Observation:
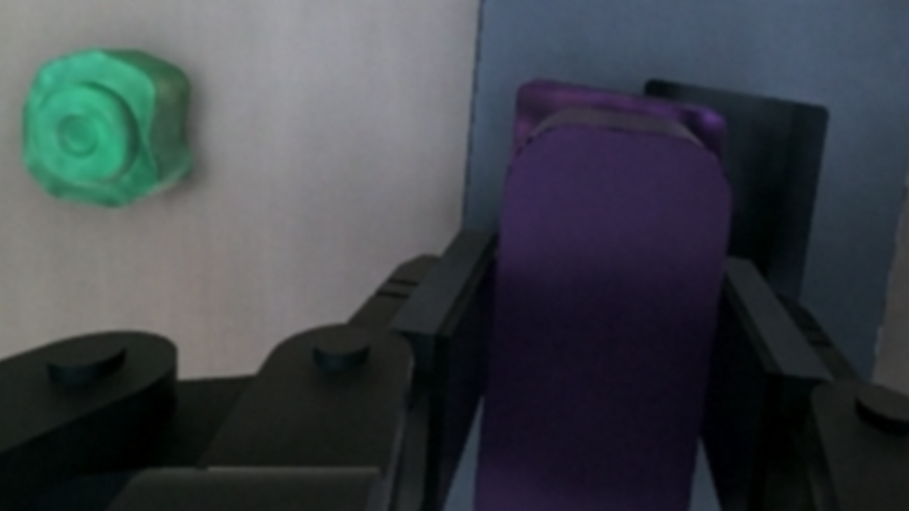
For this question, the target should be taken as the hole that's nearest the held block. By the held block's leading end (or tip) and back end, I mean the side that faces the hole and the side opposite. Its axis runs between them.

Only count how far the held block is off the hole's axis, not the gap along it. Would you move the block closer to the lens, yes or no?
No
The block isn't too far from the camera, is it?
No, it isn't.
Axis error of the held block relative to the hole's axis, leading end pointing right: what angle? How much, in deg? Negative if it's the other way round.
-0.9
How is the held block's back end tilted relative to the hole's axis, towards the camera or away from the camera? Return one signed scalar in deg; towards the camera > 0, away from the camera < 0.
0.3
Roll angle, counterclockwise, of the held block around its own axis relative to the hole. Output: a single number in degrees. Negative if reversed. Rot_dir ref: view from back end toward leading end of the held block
-0.2
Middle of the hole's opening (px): (712, 268)
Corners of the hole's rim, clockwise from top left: (645, 78), (831, 98), (775, 446), (603, 424)
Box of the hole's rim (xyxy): [603, 78, 831, 446]
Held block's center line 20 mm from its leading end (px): (598, 314)
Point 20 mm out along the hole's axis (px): (734, 317)
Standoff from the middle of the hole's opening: 1.4 mm
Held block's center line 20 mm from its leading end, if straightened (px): (596, 315)
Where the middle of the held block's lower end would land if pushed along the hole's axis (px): (598, 263)
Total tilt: 0.9°
